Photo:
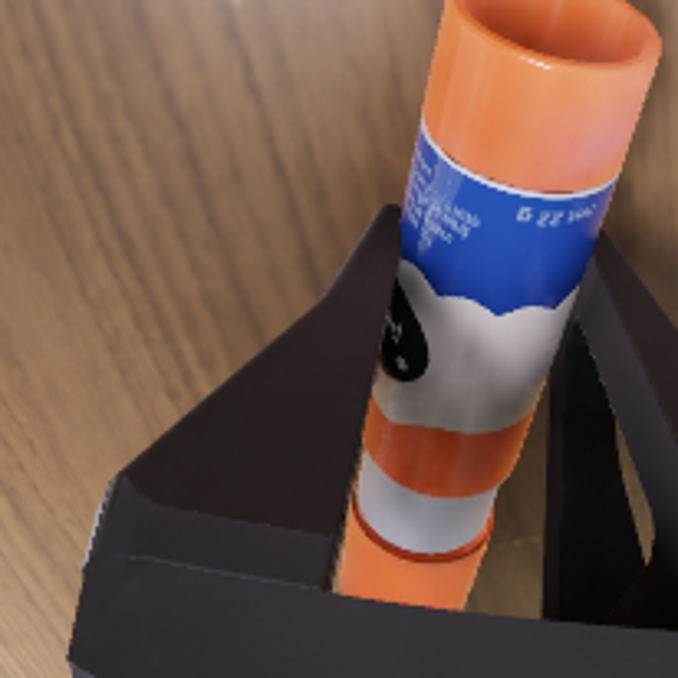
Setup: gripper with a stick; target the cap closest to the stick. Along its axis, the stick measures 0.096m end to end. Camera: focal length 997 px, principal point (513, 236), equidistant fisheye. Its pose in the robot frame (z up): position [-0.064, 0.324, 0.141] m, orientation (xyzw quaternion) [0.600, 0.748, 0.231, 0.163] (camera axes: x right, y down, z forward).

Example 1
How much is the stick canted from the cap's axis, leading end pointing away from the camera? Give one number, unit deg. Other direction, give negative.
+5

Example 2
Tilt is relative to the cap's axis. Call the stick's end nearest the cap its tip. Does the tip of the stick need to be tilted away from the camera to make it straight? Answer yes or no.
no

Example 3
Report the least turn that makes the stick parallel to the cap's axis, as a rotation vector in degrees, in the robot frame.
[0, -5, 0]

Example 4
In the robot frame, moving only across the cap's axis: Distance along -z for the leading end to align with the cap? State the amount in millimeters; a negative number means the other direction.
+4.2
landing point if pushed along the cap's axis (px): (417, 523)
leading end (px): (423, 498)
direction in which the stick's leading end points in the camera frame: [-0.22, 0.77, 0.60]
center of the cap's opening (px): (423, 507)

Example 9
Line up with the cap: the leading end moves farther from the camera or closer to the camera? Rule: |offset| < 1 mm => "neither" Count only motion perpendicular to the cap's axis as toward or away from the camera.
farther
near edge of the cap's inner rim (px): (410, 557)

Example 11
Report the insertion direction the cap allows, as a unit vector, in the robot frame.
[1.00, 0.00, 0.00]
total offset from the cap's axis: 4.3 mm
